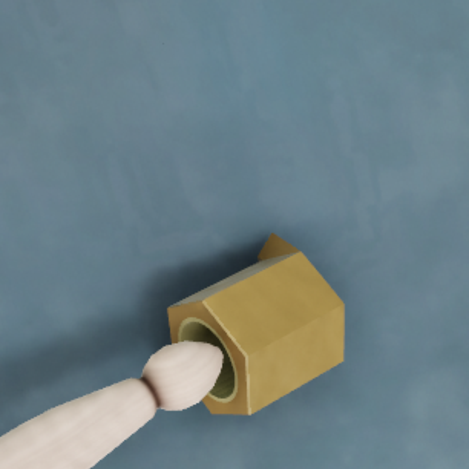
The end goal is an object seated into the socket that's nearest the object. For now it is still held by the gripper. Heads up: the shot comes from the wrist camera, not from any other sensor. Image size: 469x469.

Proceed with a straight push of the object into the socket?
No. Swing the object's tail end 2 degrees up in the image and 6 degrees toward the camera, pivoting on its leading end. Move the object 7.4 mm away from the camera. Then slide it straight in.
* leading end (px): (220, 351)
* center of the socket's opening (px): (207, 360)
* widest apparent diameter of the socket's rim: 85 px
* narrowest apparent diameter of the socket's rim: 41 px
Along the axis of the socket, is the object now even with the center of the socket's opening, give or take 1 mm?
yes
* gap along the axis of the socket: 0.3 mm
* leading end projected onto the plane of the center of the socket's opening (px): (221, 351)
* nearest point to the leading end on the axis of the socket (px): (206, 360)
